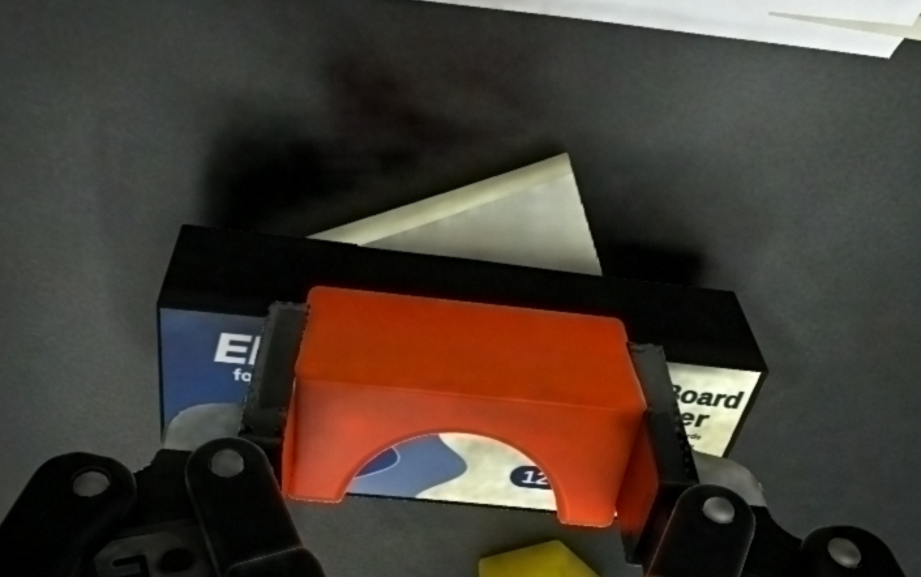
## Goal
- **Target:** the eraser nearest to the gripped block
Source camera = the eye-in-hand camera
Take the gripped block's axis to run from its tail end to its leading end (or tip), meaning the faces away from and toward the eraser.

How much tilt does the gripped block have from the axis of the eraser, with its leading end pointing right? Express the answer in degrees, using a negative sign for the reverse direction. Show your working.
Leading end at (458, 361)
20 mm back along its center line: (460, 423)
If it were straight, that would be at (462, 431)
The difference has a component of 1.8 px left
At about 5.44 px/mm, that's 1.8 / 5.44 = 0.3 mm
Its tail end leans asin(0.3 / 20) = 1° that way, so its leading end points right
So: 1
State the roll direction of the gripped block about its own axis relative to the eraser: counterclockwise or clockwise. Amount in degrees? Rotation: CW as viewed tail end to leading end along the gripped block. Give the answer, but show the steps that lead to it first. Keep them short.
Across its leading end, its midline runs from (306, 346) to (607, 377)
Matched to the eraser, that would run from (306, 342) to (606, 380)
So it's rolled about 1° counterclockwise
So: 1° counterclockwise
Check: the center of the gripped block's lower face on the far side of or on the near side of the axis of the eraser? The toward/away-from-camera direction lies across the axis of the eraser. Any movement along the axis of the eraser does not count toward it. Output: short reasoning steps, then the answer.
Leading end at (458, 361), eraser at (458, 428)
Gap along the axis ≈ 5.4 mm
Pushed straight on, it lands at (457, 344)
Its miss has a component of 83.8 px to the near side
Scale that way ≈ 3.55 px/mm
Offset = 83.8 / 3.55 = 23.6 mm
So: near side
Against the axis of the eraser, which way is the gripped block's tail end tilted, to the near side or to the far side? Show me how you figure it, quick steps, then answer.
If it were straight, the gripped block would be seen about 40° from end-on
It's seen about 34° from end-on
Its tail end leans 40 - 34 = 6° to the near side, so its leading end points to the far side
So: near side
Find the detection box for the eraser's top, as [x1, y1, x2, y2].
[156, 303, 777, 528]
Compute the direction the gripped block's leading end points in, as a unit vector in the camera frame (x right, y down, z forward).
[-0.01, -0.58, 0.82]
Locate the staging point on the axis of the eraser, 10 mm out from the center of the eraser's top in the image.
(460, 461)
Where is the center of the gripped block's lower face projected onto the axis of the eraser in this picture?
(459, 446)
